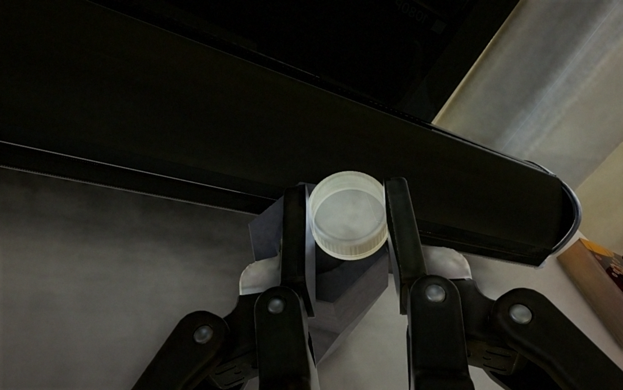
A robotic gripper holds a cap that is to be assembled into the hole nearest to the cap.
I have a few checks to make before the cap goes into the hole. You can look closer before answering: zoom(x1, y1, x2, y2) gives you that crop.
zoom(210, 90, 510, 390)
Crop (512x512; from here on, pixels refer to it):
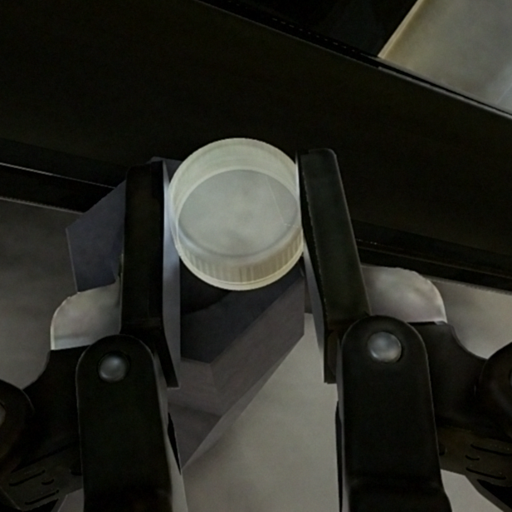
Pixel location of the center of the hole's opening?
(179, 250)
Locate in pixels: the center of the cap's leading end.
(239, 225)
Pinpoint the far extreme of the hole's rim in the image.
(170, 194)
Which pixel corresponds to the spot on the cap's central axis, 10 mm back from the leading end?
(237, 204)
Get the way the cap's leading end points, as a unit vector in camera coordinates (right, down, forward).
[0.13, 0.44, 0.89]
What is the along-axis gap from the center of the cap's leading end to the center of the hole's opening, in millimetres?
5.9 mm
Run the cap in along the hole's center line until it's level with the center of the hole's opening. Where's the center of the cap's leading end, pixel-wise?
(241, 241)
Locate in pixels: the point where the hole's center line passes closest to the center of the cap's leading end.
(175, 235)
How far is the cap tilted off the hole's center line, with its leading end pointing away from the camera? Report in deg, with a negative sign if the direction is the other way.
9
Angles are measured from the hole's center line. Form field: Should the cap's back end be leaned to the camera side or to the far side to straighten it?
The back end should be leaned 9° to the far side.
